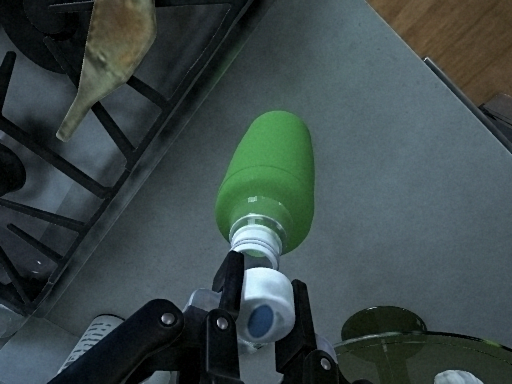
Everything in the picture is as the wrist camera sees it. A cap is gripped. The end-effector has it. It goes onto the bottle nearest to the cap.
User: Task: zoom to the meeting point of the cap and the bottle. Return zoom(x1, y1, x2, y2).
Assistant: zoom(210, 230, 350, 370)
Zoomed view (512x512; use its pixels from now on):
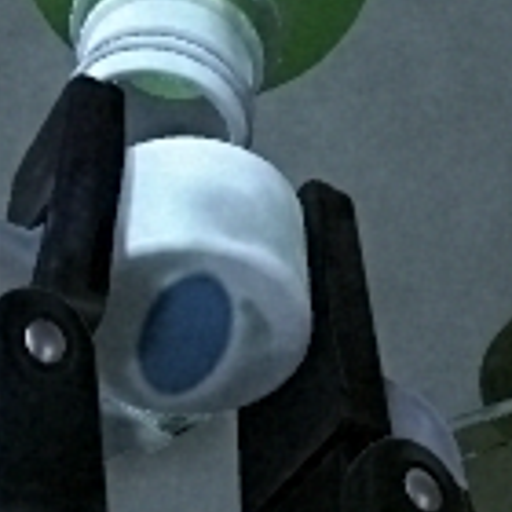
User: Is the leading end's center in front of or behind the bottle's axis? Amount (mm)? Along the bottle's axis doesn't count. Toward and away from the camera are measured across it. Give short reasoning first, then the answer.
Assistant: Leading end at [185, 227], bottle at [153, 141]
Gap along the axis ≈ 16.7 mm
Pushed straight on, it lands at [198, 139]
Its miss has a component of 10.3 px toward the viewer
Scale that way ≈ 5.46 px/mm
Offset = 10.3 / 5.46 = 1.9 mm
Final answer: in front, 1.9 mm
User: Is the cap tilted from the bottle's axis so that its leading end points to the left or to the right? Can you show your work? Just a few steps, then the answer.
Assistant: Leading end at [185, 227]
10 mm back along its center line: [185, 288]
If it were straight, that would be at [176, 288]
The difference has a component of 8.4 px to the right
At about 8.34 px/mm, that's 8.4 / 8.34 = 1.0 mm
Its back end leans asin(1.0 / 10) = 6° that way, so its leading end points to the left
Final answer: left
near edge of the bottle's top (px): [165, 69]
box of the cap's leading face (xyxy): [68, 136, 303, 309]
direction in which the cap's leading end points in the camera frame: [0.02, -0.47, 0.88]
